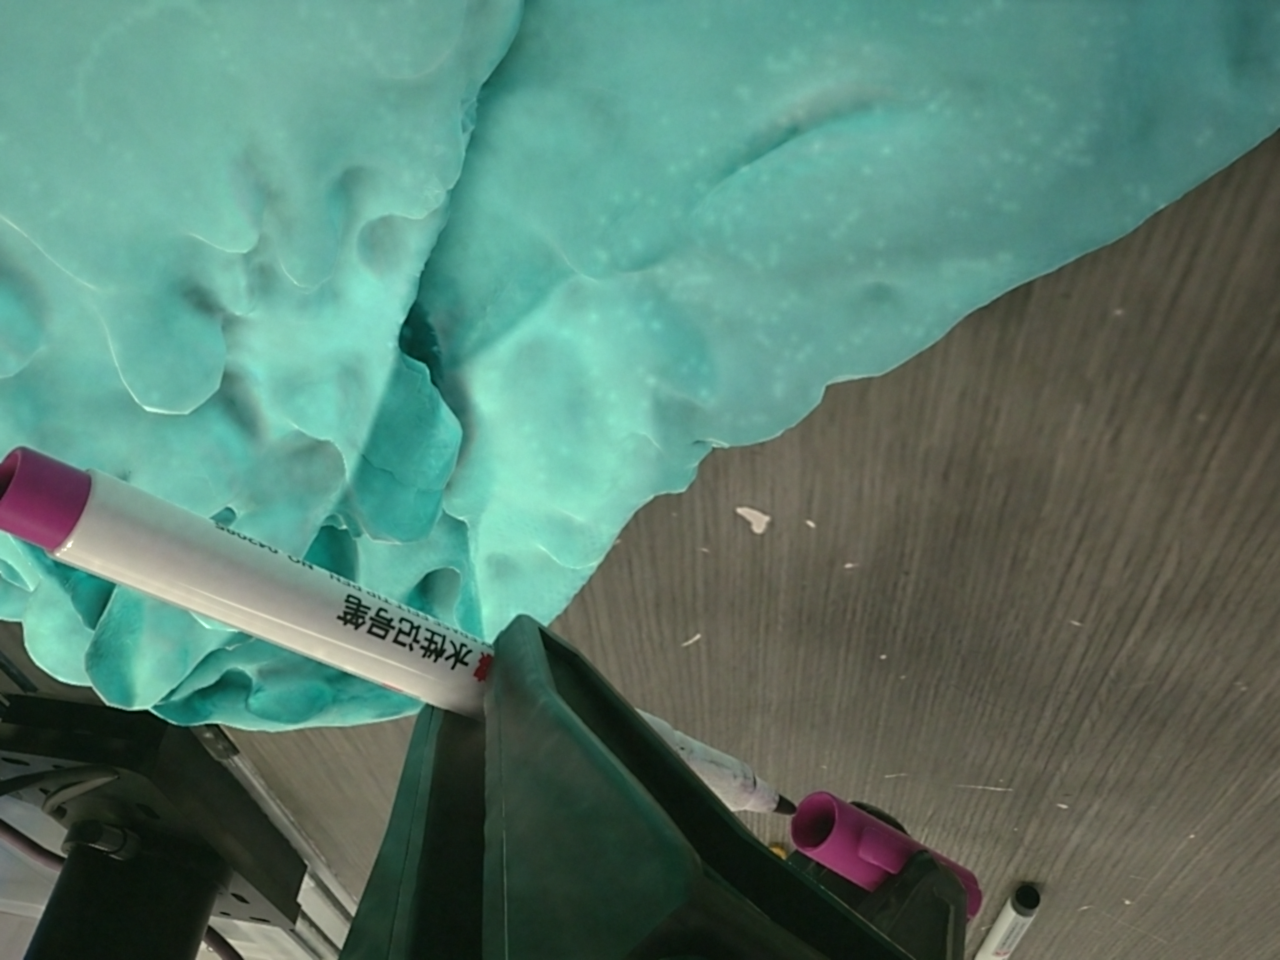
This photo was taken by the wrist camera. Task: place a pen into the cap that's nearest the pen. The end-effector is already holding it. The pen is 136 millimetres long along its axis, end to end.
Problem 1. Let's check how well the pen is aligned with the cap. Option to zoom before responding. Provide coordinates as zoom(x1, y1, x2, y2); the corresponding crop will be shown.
zoom(650, 690, 870, 910)
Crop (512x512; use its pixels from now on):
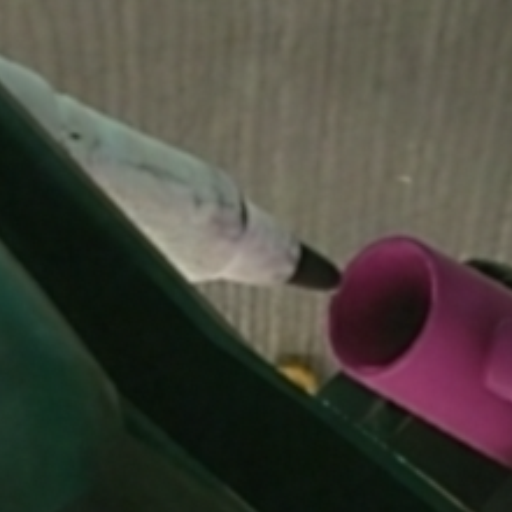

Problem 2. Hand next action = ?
Tilt the pen's back end 5 degrees toward the top of the picture and 8 degrees away from the viewer, pivoting on its leading end. Shift the pen 3.6 mm toward the viewer. Then guide it straight in.
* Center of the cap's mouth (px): (381, 304)
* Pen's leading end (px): (337, 281)
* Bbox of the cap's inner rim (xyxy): [332, 244, 430, 365]
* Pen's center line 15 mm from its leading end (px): (209, 228)
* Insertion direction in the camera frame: [0.71, 0.50, 0.49]
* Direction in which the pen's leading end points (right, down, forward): [0.67, 0.41, 0.62]
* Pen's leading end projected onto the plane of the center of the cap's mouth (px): (350, 289)
